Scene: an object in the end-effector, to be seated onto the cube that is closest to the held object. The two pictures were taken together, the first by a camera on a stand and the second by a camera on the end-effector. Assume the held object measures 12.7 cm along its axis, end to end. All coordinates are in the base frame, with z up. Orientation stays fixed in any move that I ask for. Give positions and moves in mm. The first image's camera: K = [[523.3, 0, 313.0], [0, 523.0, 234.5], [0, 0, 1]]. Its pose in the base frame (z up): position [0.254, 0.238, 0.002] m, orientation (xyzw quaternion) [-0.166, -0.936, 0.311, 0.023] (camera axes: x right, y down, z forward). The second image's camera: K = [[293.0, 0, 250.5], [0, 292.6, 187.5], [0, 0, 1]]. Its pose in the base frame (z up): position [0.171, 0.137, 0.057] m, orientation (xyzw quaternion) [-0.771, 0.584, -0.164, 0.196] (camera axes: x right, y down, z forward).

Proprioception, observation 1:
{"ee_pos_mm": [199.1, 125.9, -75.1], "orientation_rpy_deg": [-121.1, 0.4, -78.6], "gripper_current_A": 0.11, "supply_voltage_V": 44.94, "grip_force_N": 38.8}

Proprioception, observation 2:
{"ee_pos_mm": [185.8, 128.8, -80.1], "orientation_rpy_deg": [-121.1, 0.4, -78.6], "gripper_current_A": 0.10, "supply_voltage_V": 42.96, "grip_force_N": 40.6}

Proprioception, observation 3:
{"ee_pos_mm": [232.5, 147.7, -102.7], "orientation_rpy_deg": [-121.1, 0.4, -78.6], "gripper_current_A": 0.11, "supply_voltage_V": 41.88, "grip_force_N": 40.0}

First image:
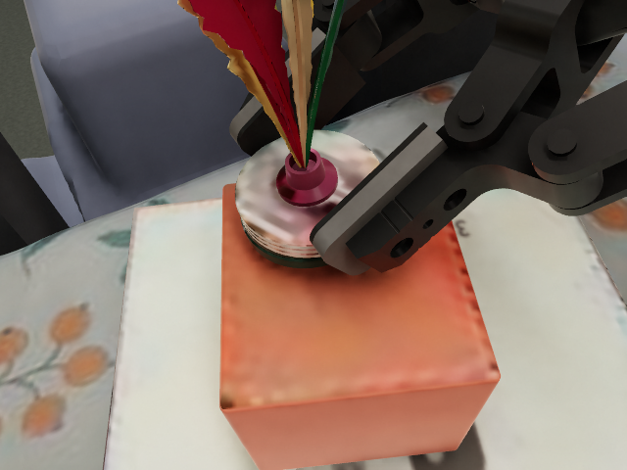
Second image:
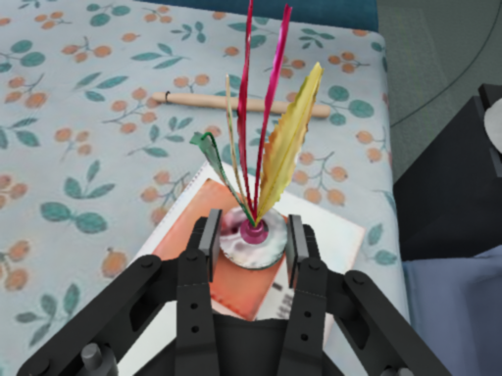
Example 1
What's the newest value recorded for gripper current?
0.11 A
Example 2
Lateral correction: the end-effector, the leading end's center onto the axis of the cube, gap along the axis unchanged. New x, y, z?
[229.4, 164.8, -102.7]
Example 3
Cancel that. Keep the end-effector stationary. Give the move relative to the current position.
[0.0, 0.0, 0.0]
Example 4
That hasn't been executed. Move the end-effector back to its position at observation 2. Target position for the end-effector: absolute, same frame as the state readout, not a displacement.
[185.8, 128.8, -80.1]
